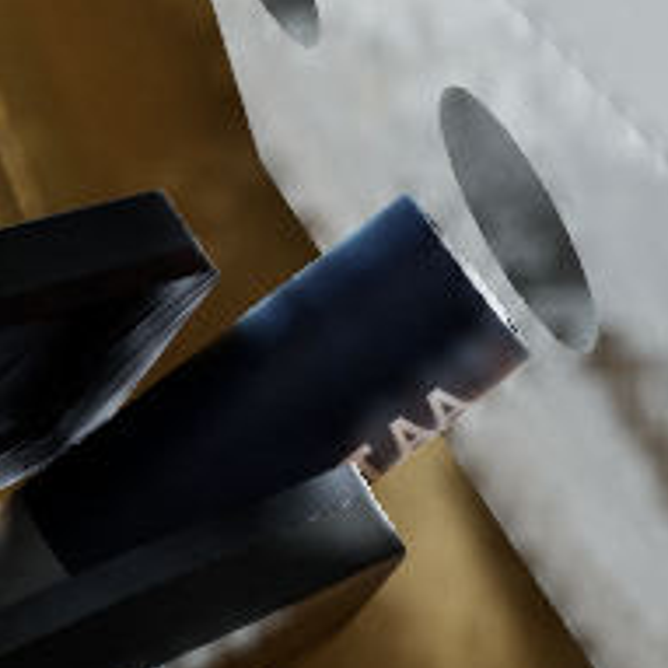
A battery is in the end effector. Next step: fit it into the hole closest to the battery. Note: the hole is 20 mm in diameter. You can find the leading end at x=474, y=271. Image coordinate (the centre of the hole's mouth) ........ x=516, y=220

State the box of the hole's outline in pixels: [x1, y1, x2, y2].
[439, 85, 596, 352]
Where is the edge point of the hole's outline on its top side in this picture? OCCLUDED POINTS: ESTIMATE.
x=444, y=87
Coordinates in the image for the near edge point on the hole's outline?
x=552, y=200
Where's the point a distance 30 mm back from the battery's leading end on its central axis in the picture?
x=116, y=546
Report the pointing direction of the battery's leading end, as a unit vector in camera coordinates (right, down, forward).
[0.79, -0.61, 0.00]
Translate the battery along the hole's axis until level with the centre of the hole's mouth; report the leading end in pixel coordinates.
x=523, y=245
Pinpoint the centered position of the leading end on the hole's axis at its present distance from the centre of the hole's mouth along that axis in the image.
x=467, y=246
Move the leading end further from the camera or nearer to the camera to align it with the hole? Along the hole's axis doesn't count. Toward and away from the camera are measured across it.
Nearer
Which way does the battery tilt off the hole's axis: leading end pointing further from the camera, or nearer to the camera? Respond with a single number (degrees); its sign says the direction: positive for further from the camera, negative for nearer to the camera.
-16
